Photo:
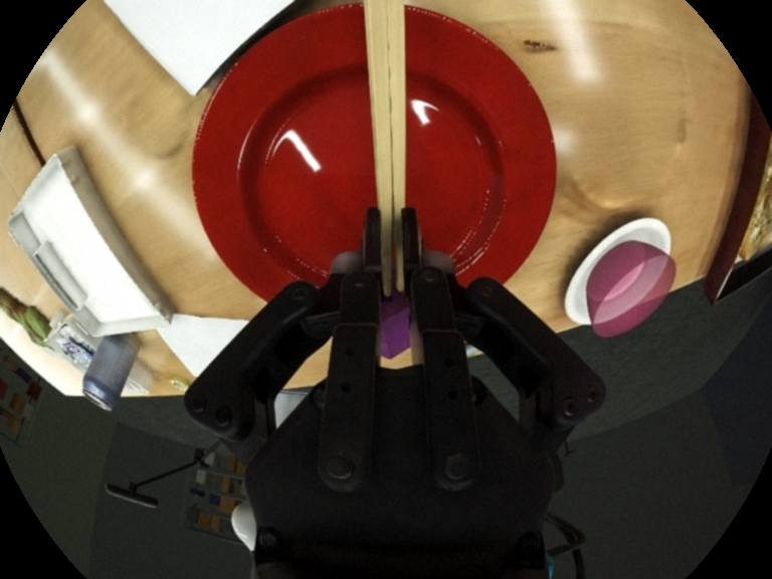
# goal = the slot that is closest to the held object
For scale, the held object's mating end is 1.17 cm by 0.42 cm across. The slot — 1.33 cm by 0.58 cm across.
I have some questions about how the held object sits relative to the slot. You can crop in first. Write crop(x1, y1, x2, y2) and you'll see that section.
crop(350, 220, 460, 330)
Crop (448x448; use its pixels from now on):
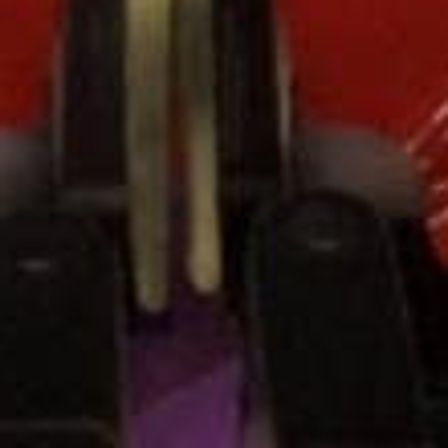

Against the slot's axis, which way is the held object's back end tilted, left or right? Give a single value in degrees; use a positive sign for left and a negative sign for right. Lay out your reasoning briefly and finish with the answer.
Leading end at (178, 291)
30 mm back along its center line: (174, 113)
If it were straight, that would be at (149, 112)
The difference has a component of 24.5 px right
At about 8.46 px/mm, that's 24.5 / 8.46 = 2.9 mm
Its back end leans asin(2.9 / 30) = 6° that way, so its leading end points left
Final answer: -6

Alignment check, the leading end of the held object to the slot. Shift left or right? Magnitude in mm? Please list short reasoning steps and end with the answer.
Leading end at (178, 291), slot at (125, 323)
Gap along the axis ≈ 3.7 mm
Pushed straight in, it lands at (181, 310)
Its miss has a component of 57.9 px right
Scale that way ≈ 7.27 px/mm
Offset = 57.9 / 7.27 = 8.0 mm
Final answer: 8.0 mm left

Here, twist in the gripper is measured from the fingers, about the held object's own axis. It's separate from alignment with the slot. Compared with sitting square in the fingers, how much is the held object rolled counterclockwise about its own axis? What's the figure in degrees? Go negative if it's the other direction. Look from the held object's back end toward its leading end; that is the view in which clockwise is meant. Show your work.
Across its leading end, its midline runs from (140, 305) to (216, 276)
Square in the fingers, that would run from (136, 292) to (221, 290)
So it's rolled about 26° counterclockwise
Final answer: +26

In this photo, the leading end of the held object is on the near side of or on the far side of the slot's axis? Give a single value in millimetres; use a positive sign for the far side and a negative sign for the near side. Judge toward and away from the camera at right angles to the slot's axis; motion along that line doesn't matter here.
+0.5

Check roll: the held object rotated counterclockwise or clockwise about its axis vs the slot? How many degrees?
23° counterclockwise

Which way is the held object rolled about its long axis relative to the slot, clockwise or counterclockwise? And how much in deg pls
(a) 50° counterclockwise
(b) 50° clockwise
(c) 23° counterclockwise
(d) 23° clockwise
c
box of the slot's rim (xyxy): [77, 304, 173, 343]
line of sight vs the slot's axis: 44°
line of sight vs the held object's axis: 44°
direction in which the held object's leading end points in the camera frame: [0.04, 0.70, 0.72]
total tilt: 6°
